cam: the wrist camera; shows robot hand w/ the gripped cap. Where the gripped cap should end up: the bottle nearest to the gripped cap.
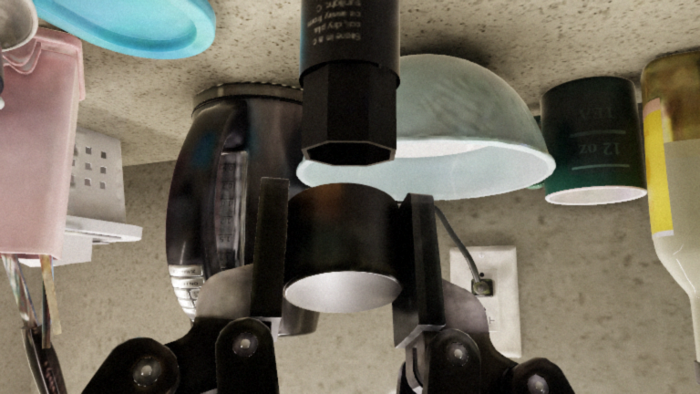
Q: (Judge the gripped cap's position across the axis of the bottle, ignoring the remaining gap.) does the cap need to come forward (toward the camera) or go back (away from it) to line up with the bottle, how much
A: forward, 6 mm
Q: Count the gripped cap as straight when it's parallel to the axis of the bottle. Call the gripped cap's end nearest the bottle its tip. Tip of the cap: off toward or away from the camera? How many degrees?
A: Away, 20°
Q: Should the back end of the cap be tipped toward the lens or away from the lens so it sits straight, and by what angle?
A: Away from the lens, 20°
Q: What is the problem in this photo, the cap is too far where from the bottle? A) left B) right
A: A
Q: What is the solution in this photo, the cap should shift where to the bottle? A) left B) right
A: B
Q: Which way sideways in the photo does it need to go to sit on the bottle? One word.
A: right
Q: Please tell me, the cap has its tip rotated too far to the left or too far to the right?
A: Too far to the left.
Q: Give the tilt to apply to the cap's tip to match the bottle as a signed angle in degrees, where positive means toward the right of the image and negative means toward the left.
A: +2°
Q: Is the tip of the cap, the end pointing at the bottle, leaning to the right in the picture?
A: No
